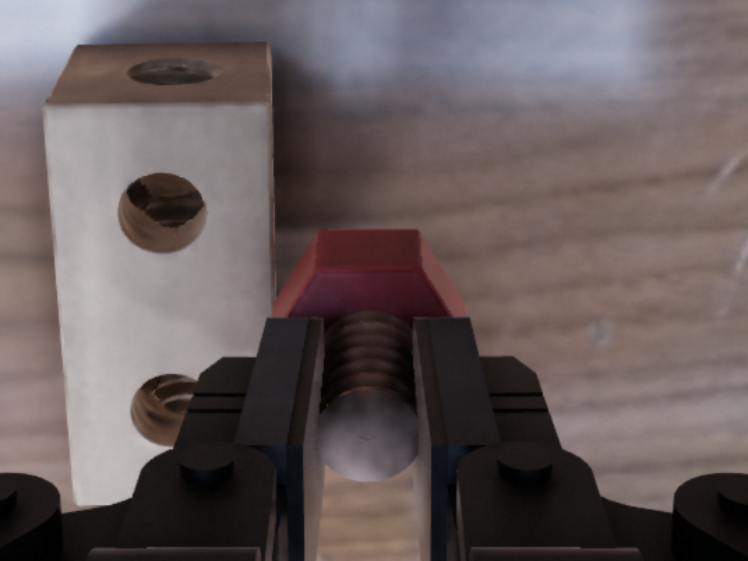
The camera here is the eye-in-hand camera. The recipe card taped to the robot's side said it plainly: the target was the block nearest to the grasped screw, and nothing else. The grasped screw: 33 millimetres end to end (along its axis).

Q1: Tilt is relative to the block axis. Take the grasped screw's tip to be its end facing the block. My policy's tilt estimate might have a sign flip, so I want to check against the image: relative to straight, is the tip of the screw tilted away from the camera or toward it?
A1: The tip is tilted toward the camera.

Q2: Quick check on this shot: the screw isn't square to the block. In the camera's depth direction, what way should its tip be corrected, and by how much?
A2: Away from the camera, 2°

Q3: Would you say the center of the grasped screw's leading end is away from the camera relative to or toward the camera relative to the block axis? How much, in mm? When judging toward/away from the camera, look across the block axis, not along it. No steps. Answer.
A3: toward, 2.7 mm

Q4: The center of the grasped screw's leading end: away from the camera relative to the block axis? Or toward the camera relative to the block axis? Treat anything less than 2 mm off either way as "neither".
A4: toward
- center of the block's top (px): [167, 315]
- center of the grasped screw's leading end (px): [368, 302]
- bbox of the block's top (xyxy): [39, 100, 280, 509]
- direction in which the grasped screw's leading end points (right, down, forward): [0.00, -0.35, 0.94]
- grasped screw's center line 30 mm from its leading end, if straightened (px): [387, 420]
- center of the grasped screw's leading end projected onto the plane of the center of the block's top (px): [367, 295]
